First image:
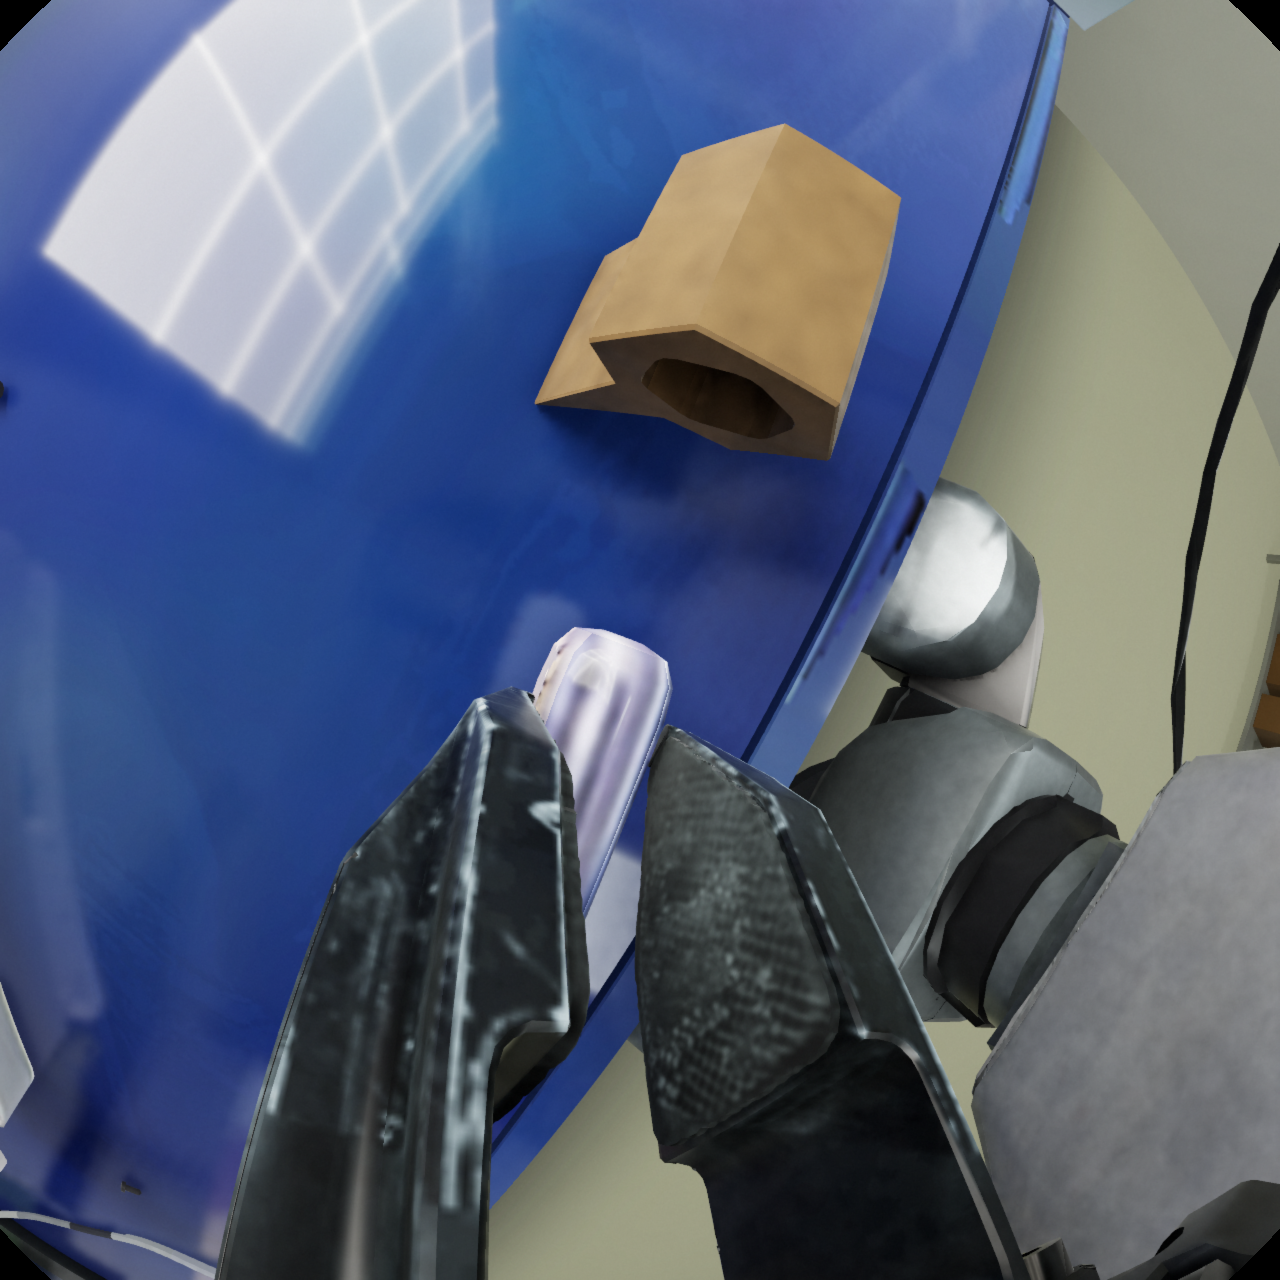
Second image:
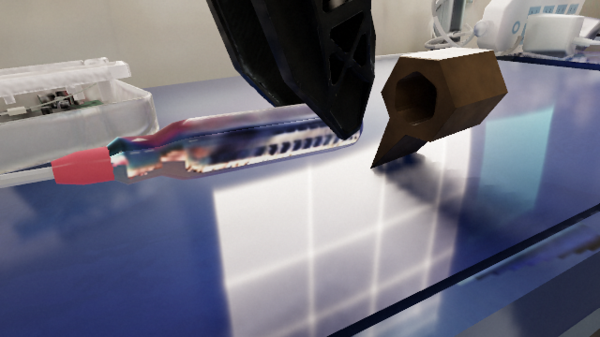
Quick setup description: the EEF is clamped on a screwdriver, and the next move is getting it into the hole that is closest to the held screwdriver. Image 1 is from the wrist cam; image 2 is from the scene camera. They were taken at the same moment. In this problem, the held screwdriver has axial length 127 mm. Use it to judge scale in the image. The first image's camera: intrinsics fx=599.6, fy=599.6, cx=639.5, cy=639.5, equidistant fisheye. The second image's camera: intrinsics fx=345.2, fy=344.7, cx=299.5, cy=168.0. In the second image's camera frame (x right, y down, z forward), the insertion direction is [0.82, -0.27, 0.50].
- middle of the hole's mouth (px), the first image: [716, 401]
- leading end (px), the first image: [623, 637]
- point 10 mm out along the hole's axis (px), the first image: [690, 467]
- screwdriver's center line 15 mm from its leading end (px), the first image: [583, 743]
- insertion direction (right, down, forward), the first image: [0.36, -0.93, -0.04]
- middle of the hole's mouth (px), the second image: [414, 99]
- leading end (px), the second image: [352, 122]
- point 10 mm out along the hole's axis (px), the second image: [397, 103]
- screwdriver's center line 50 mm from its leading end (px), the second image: [220, 145]
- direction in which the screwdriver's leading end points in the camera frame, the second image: [0.83, -0.20, 0.52]
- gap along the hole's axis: 33.7 mm
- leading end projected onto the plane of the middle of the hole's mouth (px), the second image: [414, 105]
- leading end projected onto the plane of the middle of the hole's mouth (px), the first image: [712, 407]
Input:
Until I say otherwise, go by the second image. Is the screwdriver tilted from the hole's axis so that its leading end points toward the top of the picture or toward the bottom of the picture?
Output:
down
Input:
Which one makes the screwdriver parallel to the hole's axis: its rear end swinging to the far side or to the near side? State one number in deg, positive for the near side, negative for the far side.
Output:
-1
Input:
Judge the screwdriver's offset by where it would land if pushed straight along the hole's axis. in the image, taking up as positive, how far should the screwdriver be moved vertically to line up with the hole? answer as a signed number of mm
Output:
+2.6 mm
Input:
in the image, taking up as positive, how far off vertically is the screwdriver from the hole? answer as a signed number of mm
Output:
-2.6 mm
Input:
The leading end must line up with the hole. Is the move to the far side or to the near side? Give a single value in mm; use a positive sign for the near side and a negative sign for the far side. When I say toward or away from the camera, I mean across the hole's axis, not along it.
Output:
0.5
